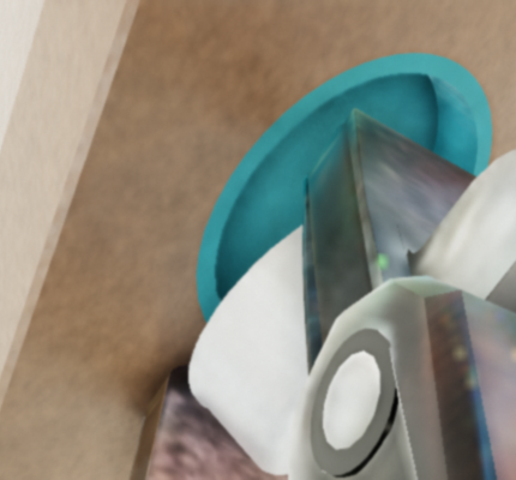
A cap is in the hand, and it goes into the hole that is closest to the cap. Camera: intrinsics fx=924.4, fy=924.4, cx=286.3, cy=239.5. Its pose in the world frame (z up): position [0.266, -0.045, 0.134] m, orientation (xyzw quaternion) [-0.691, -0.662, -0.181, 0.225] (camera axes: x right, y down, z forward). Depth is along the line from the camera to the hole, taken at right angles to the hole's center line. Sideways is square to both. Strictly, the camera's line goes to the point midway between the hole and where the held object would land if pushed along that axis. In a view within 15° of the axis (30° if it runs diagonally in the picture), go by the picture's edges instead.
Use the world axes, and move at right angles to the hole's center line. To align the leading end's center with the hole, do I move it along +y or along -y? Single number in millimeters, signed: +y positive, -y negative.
+7
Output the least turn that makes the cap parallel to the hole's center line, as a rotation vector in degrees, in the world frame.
[7, -7, -5]
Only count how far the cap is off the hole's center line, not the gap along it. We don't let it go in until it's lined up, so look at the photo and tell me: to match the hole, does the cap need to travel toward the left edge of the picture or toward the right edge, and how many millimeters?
Toward the right edge, 9 mm
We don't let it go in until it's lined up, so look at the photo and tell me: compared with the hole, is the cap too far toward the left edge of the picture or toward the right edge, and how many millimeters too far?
Toward the left edge, 9 mm
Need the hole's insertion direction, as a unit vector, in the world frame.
[-0.64, -0.10, -0.76]
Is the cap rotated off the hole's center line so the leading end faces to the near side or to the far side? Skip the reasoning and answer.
near side
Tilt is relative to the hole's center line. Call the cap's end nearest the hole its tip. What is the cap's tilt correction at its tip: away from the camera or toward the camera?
The tip needs 12° away from the camera.
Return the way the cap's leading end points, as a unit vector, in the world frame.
[-0.71, -0.25, -0.66]
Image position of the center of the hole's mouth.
[353, 219]
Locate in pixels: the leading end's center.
[304, 303]
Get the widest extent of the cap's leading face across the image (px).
288 px
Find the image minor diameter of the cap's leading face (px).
113 px
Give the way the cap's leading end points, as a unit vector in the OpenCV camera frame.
[-0.61, -0.66, 0.44]
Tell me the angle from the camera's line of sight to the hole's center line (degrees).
54°
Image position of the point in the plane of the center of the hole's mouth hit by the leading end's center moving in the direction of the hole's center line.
[280, 275]
